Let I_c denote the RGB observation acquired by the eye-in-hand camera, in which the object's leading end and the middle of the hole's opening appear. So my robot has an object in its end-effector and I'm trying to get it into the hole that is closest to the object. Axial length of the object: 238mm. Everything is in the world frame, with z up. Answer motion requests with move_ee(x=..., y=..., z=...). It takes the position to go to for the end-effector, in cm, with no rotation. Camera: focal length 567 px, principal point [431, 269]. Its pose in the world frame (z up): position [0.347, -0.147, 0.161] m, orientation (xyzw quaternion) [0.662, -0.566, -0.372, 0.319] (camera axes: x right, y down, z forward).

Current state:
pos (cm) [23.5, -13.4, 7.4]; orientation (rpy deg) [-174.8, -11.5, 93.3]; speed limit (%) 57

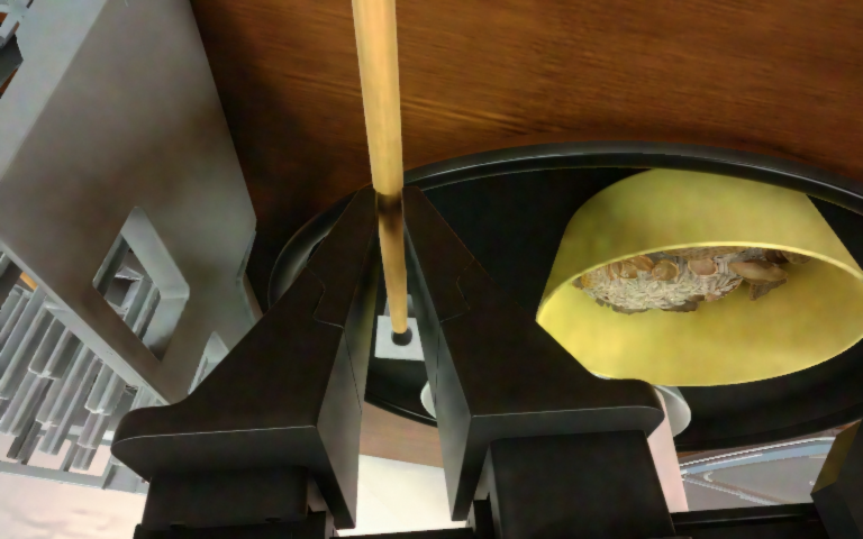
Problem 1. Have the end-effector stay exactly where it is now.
move_ee(x=23.5, y=-13.4, z=7.4)
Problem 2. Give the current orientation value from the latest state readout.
[-174.8, -11.5, 93.3]
